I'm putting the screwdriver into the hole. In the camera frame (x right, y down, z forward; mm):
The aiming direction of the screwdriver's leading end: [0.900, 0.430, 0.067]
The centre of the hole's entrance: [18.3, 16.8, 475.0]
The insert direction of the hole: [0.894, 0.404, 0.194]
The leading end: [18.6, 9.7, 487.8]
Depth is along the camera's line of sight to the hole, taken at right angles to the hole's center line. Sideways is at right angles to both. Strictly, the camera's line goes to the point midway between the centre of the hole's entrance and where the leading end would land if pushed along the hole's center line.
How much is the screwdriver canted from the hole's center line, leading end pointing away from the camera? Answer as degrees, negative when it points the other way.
-7
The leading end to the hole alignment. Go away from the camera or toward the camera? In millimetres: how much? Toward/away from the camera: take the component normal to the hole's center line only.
13 mm toward
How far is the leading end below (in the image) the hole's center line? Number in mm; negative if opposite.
-7
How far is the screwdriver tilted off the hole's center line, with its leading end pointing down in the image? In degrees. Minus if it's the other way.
1
